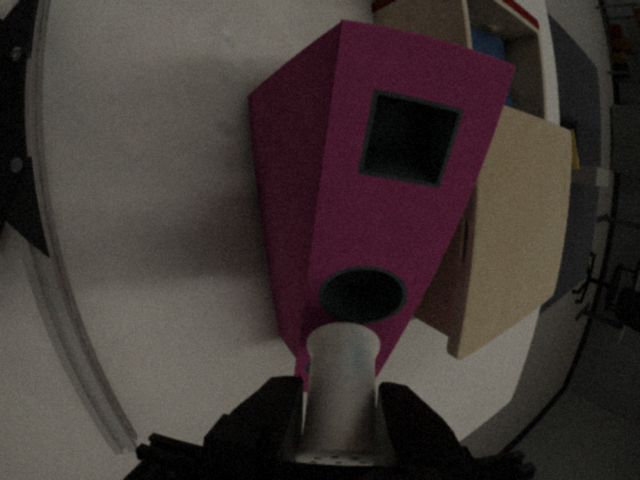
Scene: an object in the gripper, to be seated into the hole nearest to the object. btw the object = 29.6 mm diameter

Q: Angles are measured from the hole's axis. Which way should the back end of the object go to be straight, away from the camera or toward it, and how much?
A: Away from the camera, 3 degrees.
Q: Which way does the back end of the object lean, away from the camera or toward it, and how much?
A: Toward the camera, 3 degrees.
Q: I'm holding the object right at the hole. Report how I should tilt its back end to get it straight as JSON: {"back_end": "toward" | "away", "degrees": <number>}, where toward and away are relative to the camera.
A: {"back_end": "away", "degrees": 3}
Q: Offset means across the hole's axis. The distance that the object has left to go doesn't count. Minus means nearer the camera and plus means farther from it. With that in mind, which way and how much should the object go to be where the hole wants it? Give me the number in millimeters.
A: -18.3 mm
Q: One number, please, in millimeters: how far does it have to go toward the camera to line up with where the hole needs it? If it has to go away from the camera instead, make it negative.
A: +18.3 mm
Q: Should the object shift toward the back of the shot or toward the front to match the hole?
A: Toward the front
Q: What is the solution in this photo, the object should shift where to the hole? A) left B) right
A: B
